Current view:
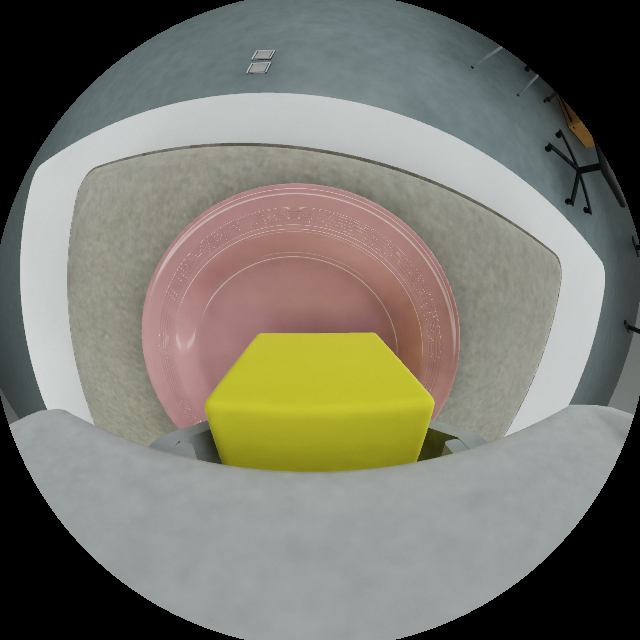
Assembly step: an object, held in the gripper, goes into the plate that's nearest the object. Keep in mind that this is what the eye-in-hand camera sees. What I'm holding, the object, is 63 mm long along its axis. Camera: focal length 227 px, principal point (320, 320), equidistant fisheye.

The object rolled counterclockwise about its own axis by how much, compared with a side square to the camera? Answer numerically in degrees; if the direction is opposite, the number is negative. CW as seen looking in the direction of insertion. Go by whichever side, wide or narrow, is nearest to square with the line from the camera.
-1

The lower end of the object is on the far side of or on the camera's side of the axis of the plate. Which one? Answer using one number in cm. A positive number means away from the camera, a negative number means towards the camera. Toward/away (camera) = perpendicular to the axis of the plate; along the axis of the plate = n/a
0.21

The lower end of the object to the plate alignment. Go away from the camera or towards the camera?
Towards
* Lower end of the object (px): (317, 386)
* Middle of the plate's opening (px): (290, 377)
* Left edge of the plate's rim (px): (145, 351)
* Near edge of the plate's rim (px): (310, 189)
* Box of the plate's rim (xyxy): [144, 189, 454, 483]
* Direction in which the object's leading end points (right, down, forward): [-0.03, -0.22, 0.97]
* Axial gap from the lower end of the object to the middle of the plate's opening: 0.34 cm
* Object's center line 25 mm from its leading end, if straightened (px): (317, 415)
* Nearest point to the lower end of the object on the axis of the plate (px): (289, 380)
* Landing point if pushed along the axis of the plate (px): (317, 383)
